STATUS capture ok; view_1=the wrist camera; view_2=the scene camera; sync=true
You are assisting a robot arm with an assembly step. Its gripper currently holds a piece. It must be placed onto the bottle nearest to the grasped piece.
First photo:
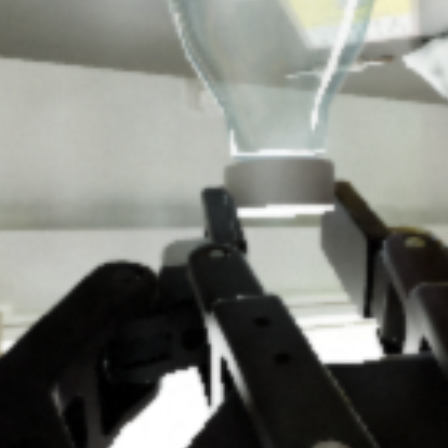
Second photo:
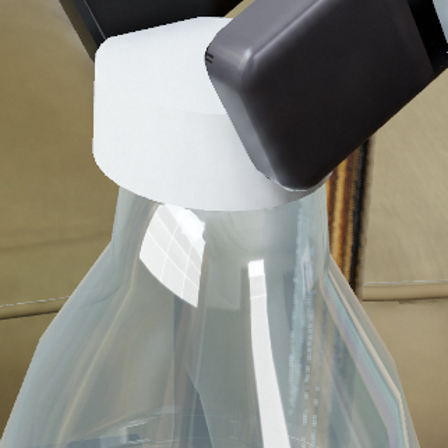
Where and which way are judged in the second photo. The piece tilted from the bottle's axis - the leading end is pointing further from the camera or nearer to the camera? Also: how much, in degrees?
0°
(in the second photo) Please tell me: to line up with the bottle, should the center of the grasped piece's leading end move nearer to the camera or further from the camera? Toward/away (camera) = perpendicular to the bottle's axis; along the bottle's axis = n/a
Further
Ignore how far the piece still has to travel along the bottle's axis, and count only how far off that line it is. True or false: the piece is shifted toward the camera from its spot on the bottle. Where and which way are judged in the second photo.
True
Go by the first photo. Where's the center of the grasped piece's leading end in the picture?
(277, 167)
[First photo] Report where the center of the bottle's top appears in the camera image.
(278, 155)
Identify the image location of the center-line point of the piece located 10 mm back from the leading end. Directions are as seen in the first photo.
(279, 203)
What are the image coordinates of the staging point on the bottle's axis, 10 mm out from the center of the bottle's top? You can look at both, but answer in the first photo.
(280, 192)
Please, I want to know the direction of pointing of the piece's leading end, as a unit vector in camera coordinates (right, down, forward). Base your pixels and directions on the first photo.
[-0.03, -0.98, 0.18]
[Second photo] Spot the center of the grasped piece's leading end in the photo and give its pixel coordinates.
(213, 151)
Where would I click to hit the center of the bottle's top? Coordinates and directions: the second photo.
(223, 169)
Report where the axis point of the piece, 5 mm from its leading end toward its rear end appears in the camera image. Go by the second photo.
(215, 115)
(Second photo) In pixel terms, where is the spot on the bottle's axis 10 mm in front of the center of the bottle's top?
(226, 95)
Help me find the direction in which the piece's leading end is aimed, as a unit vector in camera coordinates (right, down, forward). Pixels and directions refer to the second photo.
[-0.03, 0.93, 0.35]
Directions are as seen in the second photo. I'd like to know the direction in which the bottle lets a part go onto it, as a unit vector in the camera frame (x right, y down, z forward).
[-0.02, 0.93, 0.36]
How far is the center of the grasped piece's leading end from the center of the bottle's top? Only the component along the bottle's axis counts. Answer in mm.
2.8 mm
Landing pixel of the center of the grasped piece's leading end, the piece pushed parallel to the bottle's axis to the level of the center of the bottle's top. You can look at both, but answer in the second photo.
(212, 172)
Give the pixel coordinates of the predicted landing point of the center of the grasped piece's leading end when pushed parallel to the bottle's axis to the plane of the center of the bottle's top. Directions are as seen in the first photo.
(277, 156)
